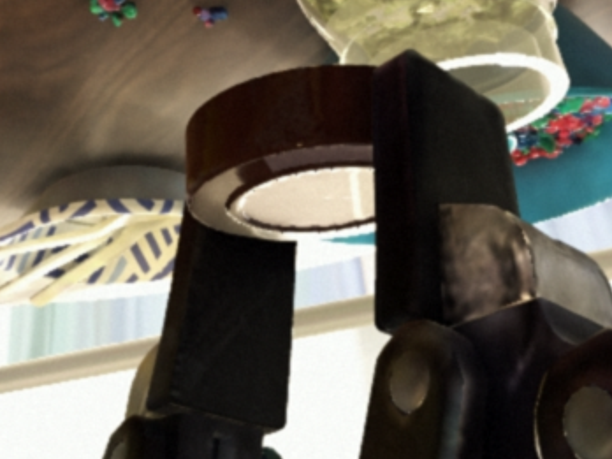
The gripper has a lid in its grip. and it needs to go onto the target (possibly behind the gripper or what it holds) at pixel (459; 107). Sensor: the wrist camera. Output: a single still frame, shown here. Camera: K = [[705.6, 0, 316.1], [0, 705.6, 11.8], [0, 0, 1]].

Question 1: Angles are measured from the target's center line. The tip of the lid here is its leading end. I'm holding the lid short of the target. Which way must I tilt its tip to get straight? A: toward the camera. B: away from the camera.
A
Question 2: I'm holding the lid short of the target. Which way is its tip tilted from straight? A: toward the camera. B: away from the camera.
B
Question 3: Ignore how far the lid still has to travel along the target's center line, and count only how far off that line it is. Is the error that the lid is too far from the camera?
No
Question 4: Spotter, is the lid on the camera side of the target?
Yes
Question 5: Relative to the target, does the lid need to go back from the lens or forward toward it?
Back from the lens, 6.2 mm.
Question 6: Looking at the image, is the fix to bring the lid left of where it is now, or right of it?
The fix is to bring it right.
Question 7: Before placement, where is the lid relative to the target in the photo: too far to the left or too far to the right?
It's too far to the left.
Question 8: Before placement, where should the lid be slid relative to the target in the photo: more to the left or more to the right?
It should be slid more to the right.
